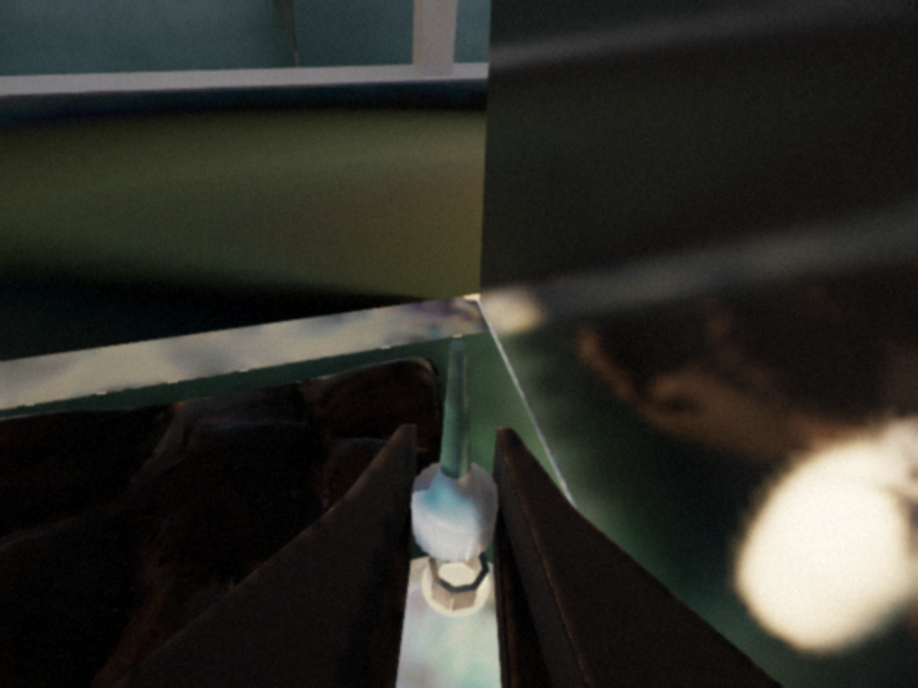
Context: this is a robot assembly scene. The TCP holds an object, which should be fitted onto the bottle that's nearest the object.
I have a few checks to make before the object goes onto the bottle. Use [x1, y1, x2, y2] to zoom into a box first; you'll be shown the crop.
[350, 390, 610, 650]
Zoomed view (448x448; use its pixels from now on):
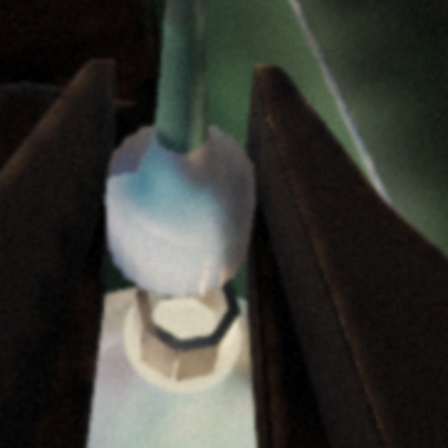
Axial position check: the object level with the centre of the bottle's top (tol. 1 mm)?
no
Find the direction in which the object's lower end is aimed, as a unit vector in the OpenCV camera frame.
[-0.02, 0.73, 0.68]
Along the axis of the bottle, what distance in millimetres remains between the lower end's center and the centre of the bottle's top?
12.3 mm
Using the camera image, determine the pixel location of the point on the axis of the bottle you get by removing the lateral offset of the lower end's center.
(196, 245)
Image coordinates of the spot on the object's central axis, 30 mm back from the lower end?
(182, 55)
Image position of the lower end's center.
(179, 230)
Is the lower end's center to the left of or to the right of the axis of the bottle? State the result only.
left
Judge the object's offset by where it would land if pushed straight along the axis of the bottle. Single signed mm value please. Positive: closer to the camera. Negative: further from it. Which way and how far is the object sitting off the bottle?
-1.5
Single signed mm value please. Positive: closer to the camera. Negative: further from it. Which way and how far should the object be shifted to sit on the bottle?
1.5
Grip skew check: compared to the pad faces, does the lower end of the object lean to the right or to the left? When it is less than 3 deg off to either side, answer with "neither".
neither
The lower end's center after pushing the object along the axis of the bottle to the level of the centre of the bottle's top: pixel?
(171, 286)
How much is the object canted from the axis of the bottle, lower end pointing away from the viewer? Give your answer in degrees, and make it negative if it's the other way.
1
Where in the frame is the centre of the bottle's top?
(187, 301)
